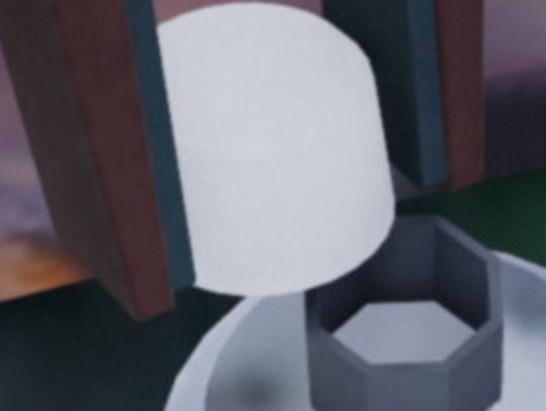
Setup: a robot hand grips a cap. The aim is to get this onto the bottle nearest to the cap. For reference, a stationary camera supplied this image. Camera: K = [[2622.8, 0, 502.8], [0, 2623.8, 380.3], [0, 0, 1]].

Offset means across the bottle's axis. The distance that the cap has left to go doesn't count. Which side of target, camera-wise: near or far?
Far.
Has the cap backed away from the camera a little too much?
Yes
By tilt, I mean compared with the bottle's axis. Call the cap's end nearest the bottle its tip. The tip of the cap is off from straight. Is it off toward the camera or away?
toward
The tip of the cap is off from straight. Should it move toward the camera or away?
away
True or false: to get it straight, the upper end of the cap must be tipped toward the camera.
True
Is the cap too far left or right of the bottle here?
left
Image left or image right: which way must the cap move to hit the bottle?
Image right
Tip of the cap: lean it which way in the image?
Left
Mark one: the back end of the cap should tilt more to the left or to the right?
right
